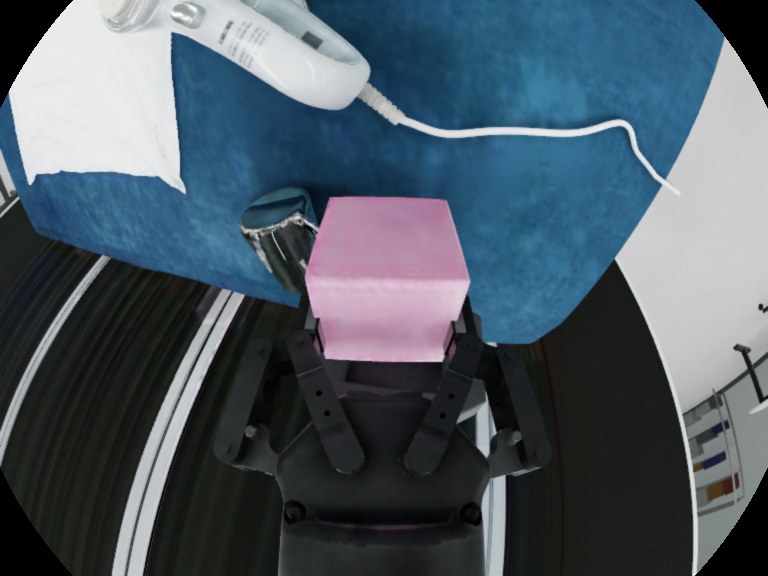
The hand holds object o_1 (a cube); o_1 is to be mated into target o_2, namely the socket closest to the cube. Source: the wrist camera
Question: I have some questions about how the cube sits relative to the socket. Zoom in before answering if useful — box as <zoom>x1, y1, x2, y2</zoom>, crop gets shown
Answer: <zoom>260, 240, 520, 500</zoom>
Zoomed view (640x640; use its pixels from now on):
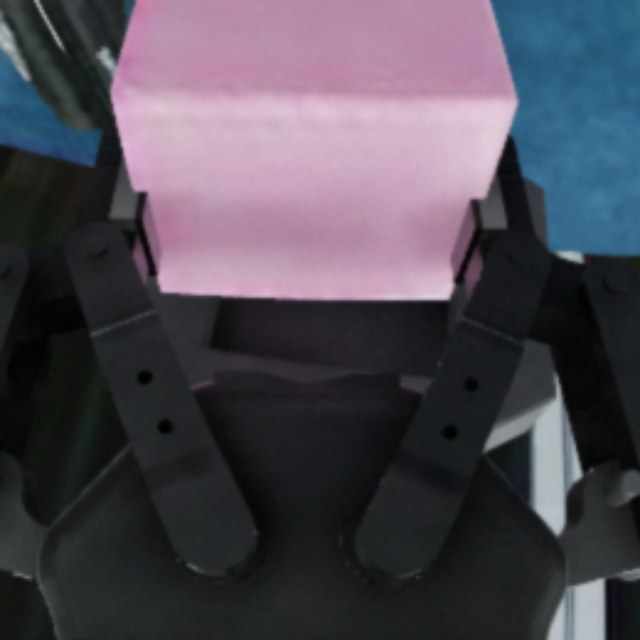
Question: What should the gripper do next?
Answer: Twist the cube 7 degrees clockwise, as seen from its tail end. Shift the cube 11 mm to the right and 3 mm toward the viewer. Then push it straight in.
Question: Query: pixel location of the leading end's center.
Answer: [307, 187]
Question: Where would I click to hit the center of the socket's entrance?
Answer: [340, 261]
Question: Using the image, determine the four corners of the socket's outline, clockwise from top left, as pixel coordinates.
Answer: [245, 158], [458, 184], [454, 380], [200, 347]
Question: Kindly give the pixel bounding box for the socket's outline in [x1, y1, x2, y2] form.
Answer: [200, 158, 458, 380]
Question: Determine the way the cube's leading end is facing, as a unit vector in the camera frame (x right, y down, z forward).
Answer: [-0.03, 0.68, 0.73]
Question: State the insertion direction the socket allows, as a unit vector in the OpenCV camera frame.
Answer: [-0.03, 0.68, 0.73]
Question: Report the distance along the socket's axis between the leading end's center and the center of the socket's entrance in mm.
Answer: 31 mm
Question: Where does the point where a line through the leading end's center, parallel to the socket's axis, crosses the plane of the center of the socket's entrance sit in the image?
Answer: [303, 249]
